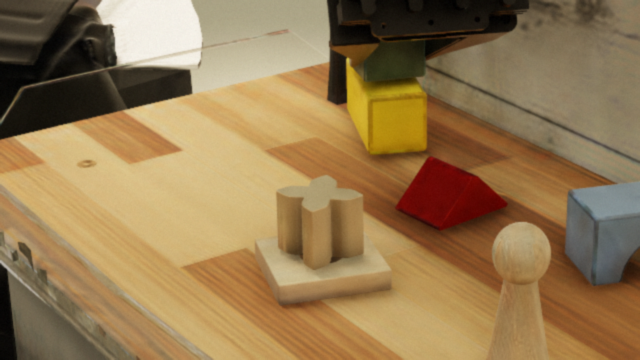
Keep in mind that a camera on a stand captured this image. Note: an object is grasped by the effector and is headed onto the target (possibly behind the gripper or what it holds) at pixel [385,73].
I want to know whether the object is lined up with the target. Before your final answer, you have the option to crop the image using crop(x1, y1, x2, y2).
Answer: crop(320, 0, 460, 140)
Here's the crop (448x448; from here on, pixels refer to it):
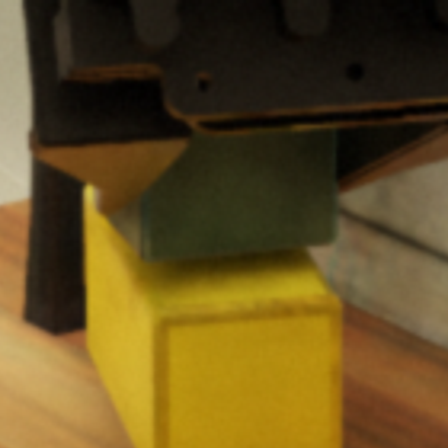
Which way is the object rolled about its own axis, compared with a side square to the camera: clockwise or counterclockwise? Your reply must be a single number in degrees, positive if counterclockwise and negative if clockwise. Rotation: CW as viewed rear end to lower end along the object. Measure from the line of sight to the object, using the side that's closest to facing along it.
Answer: 15
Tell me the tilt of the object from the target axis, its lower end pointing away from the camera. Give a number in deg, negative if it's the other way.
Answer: -2
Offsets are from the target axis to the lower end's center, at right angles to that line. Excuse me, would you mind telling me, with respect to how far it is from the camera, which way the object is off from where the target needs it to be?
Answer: Too near the camera
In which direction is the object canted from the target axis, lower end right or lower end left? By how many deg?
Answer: 1° right
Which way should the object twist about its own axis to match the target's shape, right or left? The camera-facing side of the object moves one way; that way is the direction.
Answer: left
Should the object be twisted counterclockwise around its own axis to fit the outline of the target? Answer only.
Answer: no
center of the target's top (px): x=208, y=235
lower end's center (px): x=214, y=227
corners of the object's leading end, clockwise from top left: x=91, y=209, x=283, y=190, x=340, y=246, x=142, y=266
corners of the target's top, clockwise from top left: x=83, y=177, x=259, y=164, x=342, y=297, x=154, y=311
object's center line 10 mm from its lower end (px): x=213, y=162
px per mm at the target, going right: 6.7
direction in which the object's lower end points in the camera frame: [0.03, 0.93, 0.36]
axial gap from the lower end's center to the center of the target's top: 2.0 mm
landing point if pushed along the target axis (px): x=214, y=240
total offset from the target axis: 2.3 mm
